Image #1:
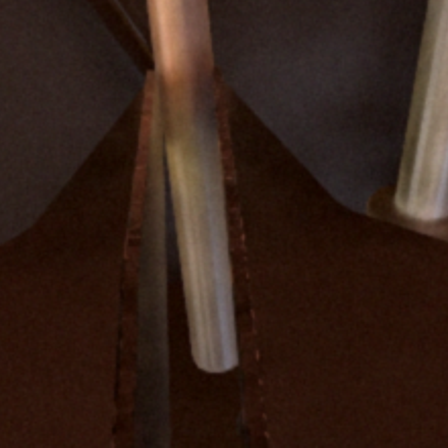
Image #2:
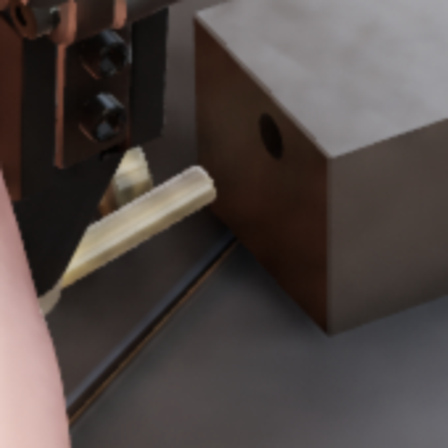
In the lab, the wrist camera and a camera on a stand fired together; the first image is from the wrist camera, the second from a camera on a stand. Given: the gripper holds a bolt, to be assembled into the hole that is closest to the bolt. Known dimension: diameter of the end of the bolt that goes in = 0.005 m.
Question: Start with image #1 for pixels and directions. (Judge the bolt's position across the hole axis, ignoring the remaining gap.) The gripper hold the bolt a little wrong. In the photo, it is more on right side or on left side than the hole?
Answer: Left side
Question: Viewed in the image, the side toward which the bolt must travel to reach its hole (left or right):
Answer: Right
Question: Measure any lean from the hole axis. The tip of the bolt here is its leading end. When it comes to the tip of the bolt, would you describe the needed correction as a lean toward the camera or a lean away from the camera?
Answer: Away
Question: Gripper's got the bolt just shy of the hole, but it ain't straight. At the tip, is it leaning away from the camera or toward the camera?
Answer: Toward
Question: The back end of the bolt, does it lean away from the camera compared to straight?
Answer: Yes
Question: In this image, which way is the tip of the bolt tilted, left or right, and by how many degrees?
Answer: Right, 8.8 degrees
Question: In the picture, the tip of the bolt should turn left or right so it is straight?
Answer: left
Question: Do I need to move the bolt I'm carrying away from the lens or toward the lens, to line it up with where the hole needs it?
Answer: I need to move it away from the lens.
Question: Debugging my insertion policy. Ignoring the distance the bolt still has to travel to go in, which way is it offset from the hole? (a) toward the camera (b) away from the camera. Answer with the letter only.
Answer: a
